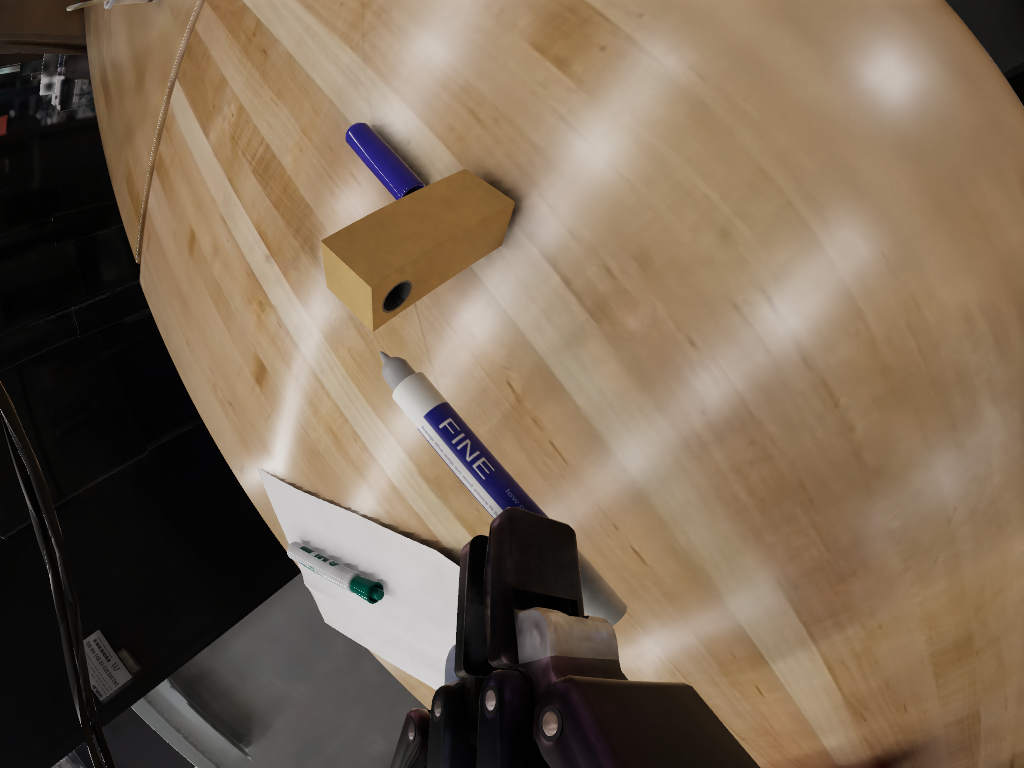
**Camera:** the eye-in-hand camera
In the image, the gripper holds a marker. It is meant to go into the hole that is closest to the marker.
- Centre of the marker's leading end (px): [380, 351]
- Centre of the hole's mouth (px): [397, 296]
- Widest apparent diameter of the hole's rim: 36 px
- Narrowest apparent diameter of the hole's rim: 16 px
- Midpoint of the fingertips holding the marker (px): [519, 540]
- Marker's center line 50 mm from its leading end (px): [485, 477]
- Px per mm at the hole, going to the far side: 1.6
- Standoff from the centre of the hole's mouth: 5.3 mm
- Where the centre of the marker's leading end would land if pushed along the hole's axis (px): [369, 341]
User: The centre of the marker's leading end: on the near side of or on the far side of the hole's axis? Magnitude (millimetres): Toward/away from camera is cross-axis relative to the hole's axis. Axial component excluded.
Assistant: Far side, 6.7 mm
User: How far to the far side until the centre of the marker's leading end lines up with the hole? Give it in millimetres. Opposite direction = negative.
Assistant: -6.7
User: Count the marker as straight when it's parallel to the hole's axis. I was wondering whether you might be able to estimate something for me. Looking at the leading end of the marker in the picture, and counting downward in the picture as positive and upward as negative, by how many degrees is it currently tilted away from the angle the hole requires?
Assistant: -6°
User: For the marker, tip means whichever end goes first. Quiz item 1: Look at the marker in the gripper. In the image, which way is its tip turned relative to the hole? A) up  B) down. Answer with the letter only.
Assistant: A
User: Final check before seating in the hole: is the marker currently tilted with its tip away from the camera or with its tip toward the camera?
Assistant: It is tilted with its tip 4° away from the camera.
